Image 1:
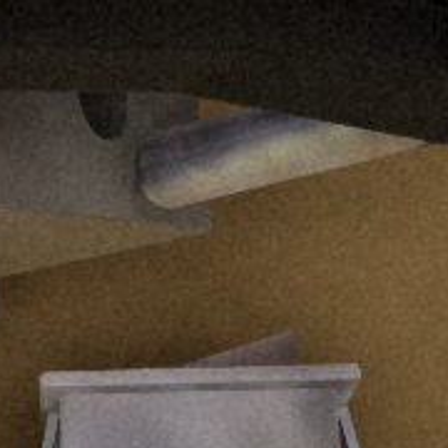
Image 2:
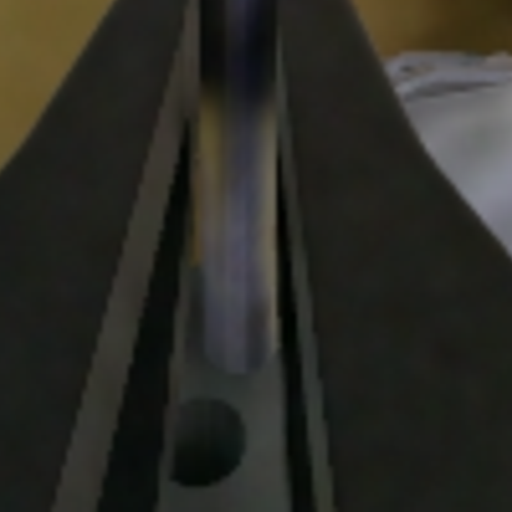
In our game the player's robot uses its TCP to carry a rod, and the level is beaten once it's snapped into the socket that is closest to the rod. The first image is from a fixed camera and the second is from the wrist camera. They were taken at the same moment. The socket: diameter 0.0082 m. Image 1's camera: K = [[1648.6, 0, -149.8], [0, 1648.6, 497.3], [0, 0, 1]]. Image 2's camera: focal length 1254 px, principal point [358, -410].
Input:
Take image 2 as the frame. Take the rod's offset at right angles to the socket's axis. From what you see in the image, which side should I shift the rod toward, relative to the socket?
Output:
The left
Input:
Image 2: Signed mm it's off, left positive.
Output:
-4 mm
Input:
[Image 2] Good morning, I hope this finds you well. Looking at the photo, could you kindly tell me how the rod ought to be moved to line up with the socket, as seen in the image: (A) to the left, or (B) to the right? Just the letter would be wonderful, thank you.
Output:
A
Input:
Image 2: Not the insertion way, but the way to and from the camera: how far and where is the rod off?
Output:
9 mm too far from the camera
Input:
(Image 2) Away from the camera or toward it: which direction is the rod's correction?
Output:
Toward the camera.
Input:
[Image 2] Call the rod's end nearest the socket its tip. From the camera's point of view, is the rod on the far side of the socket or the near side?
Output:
The far side
